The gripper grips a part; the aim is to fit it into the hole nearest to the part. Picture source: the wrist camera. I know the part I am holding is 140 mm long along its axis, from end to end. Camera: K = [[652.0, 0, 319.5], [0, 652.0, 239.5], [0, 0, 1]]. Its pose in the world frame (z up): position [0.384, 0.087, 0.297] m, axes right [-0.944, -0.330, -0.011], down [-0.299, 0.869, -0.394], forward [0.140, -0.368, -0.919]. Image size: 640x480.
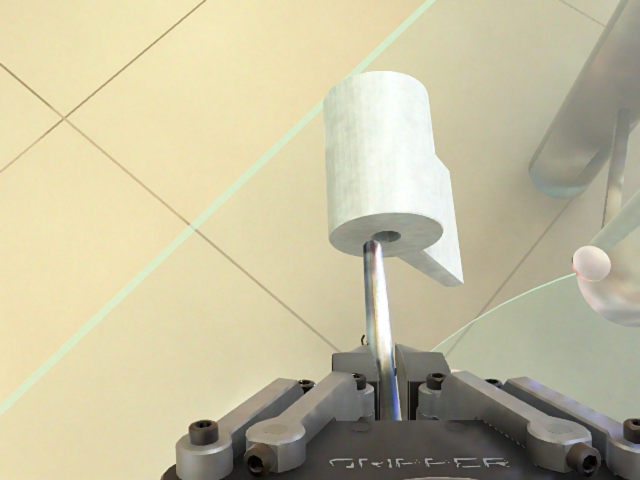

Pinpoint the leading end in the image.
x=371, y=241
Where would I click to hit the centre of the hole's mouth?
x=386, y=236
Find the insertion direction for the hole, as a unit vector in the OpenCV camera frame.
[-0.03, -0.92, 0.39]
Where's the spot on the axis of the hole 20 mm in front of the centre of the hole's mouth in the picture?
x=390, y=285
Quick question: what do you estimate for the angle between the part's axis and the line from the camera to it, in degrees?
67.2 degrees
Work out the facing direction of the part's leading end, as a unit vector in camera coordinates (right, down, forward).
[-0.04, -0.92, 0.39]
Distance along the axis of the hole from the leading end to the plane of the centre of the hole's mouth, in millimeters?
5.6 mm
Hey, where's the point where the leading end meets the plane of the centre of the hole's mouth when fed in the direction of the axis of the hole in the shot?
x=370, y=228
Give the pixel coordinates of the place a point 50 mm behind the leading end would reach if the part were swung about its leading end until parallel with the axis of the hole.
x=381, y=376
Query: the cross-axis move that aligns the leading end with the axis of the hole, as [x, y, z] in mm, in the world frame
[-6.0, -2.3, -8.8]
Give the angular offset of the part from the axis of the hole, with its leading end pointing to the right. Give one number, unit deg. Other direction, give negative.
-0.2
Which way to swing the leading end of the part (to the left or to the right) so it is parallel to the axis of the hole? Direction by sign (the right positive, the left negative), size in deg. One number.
0.2
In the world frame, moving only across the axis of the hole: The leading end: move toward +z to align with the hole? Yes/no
No
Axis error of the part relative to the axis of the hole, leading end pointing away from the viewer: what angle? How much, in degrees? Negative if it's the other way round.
0.0
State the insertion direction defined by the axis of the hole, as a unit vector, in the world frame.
[0.36, -0.93, 0.00]
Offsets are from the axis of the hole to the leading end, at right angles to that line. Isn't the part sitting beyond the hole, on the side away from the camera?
No
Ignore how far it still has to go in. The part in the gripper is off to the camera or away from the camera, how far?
To the camera, 9.4 mm.
